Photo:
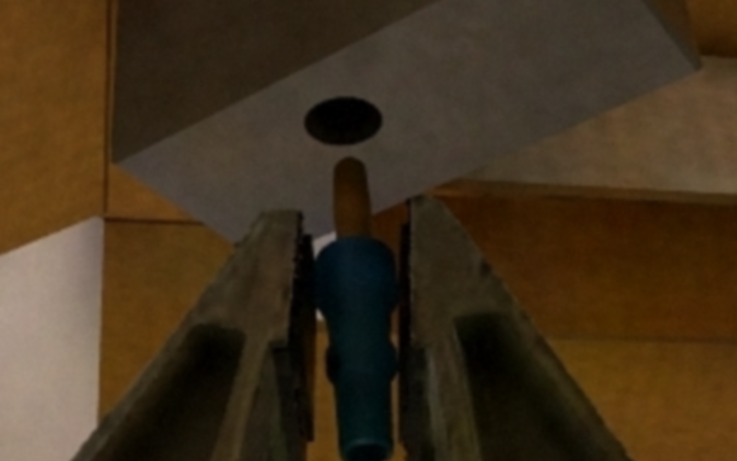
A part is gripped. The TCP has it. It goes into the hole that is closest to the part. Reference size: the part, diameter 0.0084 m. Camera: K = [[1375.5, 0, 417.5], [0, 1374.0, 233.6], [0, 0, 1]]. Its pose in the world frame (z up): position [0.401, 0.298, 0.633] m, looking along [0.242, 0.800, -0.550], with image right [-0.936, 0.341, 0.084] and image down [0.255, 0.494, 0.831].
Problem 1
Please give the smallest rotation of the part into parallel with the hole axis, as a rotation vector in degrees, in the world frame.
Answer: [-10, 3, 0]
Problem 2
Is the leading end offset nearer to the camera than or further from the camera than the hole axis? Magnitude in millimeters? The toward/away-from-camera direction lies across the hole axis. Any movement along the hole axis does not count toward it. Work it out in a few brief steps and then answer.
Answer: Leading end at (349, 162), hole at (343, 121)
Gap along the axis ≈ 7.2 mm
Pushed straight in, it lands at (345, 112)
Its miss has a component of 9.8 px nearer to the camera
Scale that way ≈ 5.46 px/mm
Offset = 9.8 / 5.46 = 1.8 mm
=> nearer, 1.8 mm
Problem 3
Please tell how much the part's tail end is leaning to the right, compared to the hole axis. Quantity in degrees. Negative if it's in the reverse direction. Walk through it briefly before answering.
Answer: Leading end at (349, 162)
30 mm back along its center line: (362, 377)
If it were straight, that would be at (366, 405)
The difference has a component of 2.3 px to the left
At about 10.28 px/mm, that's 2.3 / 10.28 = 0.2 mm
Its tail end leans asin(0.2 / 30) = 0° that way
=> 0
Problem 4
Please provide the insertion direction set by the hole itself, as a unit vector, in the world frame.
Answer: [0.00, 0.00, -1.00]
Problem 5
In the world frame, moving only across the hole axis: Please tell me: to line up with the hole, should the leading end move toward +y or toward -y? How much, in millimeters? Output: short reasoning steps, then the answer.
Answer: Move to the right ≈ -0.3 mm, along [-0.94, 0.34, 0.00]
Move further from the camera ≈ 1.8 mm, along [0.34, 0.94, 0.00]
y: -0.3 × 0.34 + 1.8 × 0.94 = 1.6 mm
=> +y, 1.6 mm
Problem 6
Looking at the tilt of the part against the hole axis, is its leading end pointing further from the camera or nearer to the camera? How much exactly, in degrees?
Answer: further, 10°
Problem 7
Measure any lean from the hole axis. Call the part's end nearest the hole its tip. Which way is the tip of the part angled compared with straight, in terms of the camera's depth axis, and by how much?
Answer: Away from the camera, 10°
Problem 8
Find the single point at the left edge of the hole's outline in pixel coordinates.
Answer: (303, 124)
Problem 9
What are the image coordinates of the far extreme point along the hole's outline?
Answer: (345, 145)
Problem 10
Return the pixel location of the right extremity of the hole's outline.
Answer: (382, 119)
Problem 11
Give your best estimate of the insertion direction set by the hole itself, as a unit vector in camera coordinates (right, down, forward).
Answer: [-0.08, -0.83, 0.55]
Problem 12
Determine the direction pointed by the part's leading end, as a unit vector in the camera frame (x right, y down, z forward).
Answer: [-0.08, -0.72, 0.69]
